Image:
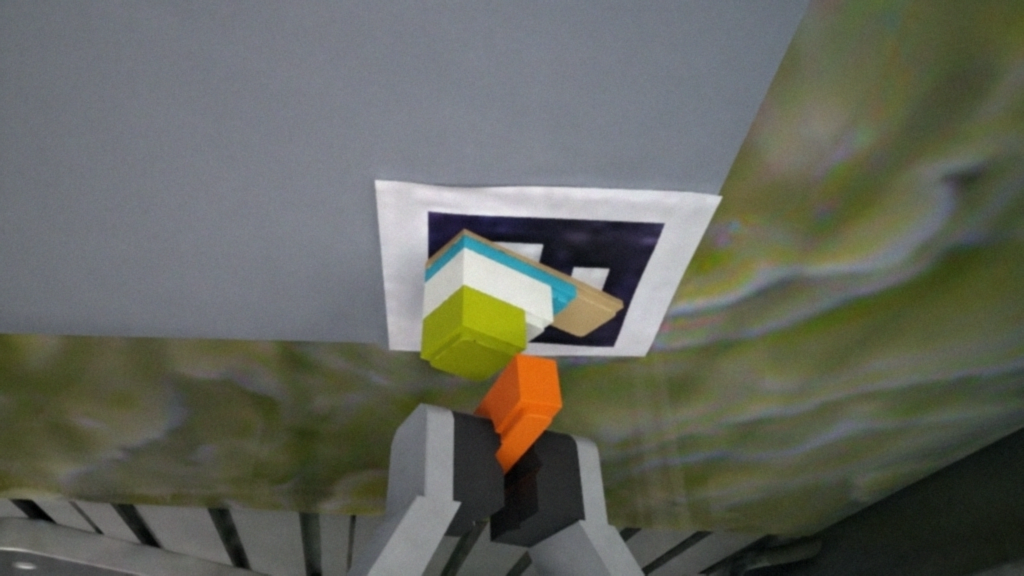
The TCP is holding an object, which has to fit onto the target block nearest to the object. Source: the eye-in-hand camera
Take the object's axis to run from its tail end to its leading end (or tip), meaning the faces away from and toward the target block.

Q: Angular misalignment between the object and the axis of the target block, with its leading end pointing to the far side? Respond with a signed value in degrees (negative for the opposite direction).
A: 5
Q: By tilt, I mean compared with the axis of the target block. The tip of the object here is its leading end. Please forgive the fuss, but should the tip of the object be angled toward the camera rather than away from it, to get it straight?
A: Yes
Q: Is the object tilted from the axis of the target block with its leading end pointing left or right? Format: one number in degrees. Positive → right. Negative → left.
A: -3
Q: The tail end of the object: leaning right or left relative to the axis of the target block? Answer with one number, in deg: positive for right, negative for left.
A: 3
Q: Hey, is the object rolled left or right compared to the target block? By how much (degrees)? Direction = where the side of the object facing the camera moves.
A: 14° left
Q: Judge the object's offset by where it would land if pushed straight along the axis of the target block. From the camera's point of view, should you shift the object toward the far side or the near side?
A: The far side
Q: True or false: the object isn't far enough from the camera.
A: True
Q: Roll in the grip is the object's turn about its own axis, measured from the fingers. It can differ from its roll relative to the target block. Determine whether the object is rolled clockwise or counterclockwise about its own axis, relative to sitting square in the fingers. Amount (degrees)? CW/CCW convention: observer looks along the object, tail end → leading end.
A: 6° counterclockwise
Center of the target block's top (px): (472, 361)
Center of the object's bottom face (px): (501, 402)
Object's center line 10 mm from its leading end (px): (505, 449)
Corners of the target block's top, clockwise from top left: (425, 365), (464, 336), (520, 357), (480, 384)
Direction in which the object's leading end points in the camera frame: [-0.07, -0.75, 0.65]
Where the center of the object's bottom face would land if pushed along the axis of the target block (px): (501, 357)
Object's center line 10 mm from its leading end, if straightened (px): (502, 451)
